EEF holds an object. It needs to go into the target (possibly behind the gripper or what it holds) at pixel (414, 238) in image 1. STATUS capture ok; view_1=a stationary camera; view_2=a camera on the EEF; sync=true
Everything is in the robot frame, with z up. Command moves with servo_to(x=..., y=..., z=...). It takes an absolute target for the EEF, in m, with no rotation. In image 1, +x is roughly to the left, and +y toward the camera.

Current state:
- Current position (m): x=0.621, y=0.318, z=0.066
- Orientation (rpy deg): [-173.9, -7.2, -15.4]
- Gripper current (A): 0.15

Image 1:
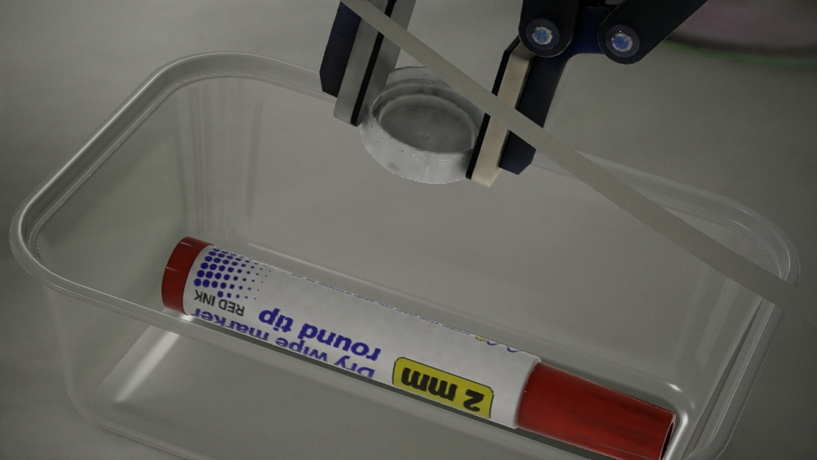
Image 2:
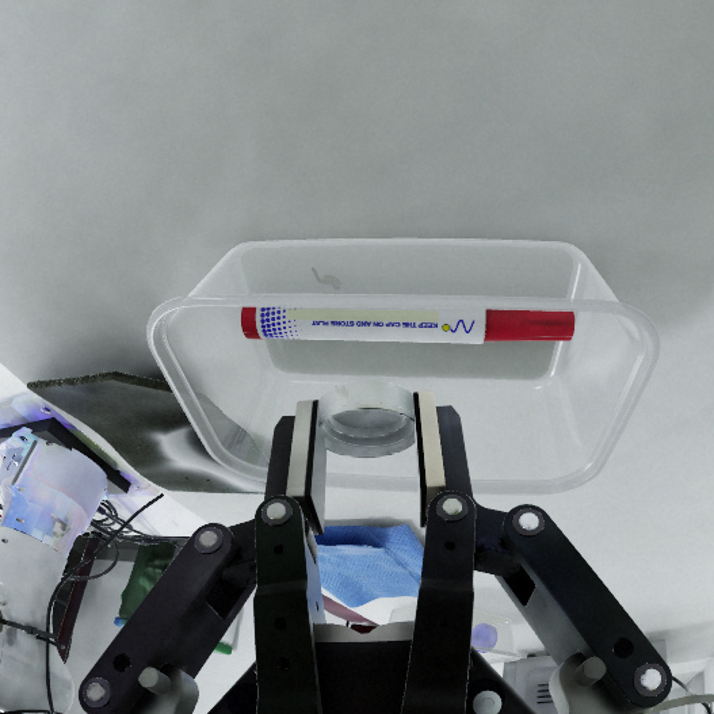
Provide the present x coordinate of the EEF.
0.621 m
